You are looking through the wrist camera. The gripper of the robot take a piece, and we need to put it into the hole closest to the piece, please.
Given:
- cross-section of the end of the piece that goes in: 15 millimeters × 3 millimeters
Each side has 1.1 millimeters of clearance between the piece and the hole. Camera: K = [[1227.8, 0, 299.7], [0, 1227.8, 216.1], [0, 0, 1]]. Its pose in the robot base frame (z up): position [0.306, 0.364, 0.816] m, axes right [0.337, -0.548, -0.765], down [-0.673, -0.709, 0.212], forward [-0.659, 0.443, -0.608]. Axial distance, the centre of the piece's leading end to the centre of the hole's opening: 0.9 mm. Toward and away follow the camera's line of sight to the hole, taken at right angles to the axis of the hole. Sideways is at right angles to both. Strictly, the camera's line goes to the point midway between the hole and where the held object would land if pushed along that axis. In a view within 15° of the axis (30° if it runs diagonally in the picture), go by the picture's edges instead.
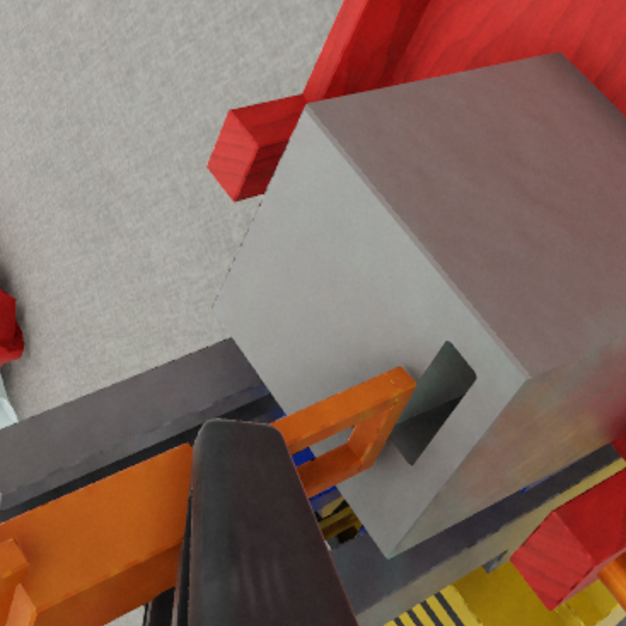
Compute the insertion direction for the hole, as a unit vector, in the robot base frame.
[0.00, 0.00, -1.00]
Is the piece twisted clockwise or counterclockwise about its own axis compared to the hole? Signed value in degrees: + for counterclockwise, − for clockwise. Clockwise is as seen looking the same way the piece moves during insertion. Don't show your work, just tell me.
+4
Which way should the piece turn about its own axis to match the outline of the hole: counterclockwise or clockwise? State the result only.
Clockwise
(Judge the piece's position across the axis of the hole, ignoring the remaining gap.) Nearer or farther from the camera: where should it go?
nearer
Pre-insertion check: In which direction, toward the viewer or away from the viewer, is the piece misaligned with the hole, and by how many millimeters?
Away from the viewer, 6 mm
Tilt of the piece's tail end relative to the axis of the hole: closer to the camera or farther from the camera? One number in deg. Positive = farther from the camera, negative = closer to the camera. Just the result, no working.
0
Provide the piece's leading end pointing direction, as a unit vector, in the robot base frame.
[0.01, 0.03, -1.00]
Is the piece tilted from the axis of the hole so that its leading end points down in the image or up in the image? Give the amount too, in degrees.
2° up
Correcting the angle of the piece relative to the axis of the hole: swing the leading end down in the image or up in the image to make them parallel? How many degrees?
2° down
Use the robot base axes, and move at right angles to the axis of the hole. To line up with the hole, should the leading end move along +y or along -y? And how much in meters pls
0.003 m -y
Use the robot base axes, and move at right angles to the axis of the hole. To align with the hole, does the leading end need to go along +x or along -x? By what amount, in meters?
0.006 m +x
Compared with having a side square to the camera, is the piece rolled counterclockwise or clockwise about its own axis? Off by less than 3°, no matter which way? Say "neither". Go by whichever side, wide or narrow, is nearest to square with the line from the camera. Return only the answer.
Counterclockwise
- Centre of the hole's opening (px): [428, 405]
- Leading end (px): [386, 416]
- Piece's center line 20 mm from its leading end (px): [246, 483]
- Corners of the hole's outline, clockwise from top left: [447, 338], [478, 376], [411, 467], [384, 430]
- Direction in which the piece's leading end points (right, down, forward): [0.75, -0.24, 0.62]
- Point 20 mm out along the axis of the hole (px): [284, 467]
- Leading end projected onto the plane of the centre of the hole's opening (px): [392, 414]
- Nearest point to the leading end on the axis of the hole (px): [422, 407]
